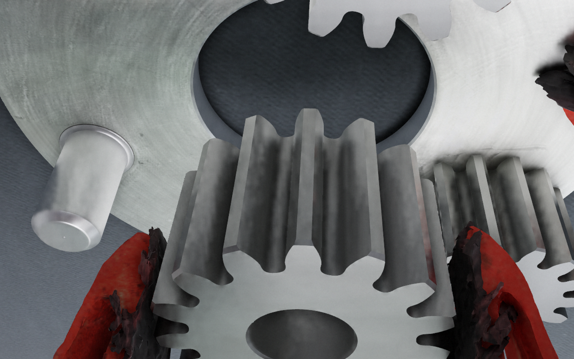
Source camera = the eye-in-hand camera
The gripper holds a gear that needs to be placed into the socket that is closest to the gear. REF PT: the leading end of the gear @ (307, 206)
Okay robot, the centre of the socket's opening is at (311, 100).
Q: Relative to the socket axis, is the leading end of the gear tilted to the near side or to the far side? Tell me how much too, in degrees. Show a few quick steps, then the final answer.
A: If it were straight, the gear would be seen about 51° from end-on
It's seen about 47° from end-on
Its back end leans 51 - 47 = 4° to the near side, so its leading end points to the far side
So: 4° to the far side
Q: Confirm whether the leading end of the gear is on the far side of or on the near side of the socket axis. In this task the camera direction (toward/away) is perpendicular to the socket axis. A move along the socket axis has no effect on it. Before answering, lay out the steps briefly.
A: Leading end at (307, 206), socket at (311, 100)
Gap along the axis ≈ 31.4 mm
Pushed straight in, it lands at (312, 88)
Its miss has a component of 12.2 px to the near side
Scale that way ≈ 3.7 px/mm
Offset = 12.2 / 3.7 = 3.3 mm
So: Near side
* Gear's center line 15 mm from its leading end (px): (304, 278)
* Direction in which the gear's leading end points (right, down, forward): [0.06, -0.70, 0.71]
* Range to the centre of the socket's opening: 12.2 cm
